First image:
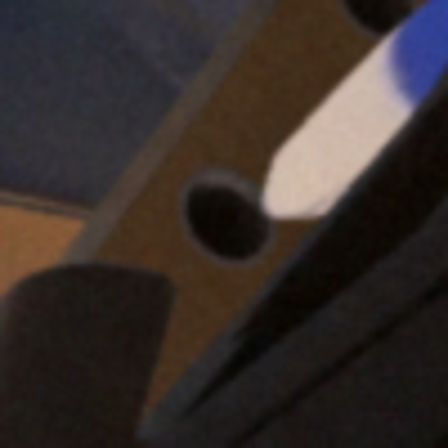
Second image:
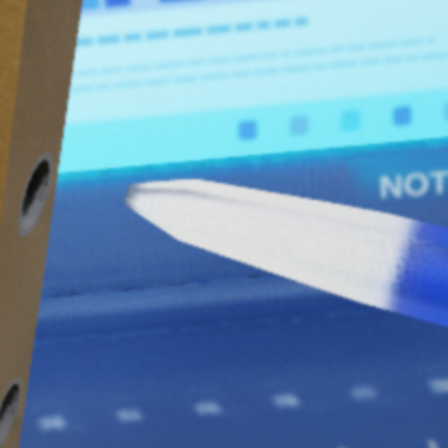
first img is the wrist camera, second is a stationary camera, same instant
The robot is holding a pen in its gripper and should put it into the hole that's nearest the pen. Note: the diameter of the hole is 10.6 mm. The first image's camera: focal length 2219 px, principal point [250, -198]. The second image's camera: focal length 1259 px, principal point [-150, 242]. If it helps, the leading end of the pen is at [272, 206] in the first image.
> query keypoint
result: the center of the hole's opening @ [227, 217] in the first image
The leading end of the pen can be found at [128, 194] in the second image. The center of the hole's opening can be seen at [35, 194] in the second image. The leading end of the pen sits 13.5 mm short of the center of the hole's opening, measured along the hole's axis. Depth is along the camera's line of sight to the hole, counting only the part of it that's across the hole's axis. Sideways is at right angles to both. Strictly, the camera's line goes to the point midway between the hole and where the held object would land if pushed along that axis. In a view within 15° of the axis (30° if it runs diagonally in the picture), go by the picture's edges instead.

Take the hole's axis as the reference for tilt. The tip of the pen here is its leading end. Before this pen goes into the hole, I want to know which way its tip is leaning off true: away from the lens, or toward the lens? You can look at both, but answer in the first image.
Away from the lens
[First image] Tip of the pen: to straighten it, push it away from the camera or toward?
Toward
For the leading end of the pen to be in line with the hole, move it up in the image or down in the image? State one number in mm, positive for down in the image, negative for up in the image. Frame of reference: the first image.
-2.5
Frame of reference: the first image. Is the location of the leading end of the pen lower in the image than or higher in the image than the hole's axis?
Lower
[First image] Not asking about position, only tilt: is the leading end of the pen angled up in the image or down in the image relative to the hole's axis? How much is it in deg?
Up, 2°
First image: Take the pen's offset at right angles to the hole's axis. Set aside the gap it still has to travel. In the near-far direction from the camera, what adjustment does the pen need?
Move it farther from the camera.
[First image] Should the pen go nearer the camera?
No
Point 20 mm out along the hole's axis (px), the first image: [310, 140]
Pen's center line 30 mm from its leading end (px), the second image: [356, 253]
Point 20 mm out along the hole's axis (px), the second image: [171, 233]
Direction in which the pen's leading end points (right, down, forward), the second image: [-0.87, -0.27, 0.42]
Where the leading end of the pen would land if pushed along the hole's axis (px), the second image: [35, 168]
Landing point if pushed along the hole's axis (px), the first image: [217, 256]
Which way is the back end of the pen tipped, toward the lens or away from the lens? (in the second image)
Toward the lens
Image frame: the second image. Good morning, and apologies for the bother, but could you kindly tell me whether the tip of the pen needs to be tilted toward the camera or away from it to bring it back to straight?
Toward
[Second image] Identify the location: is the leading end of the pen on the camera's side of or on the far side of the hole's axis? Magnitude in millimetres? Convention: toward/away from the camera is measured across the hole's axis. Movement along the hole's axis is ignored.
Camera's side, 3.9 mm
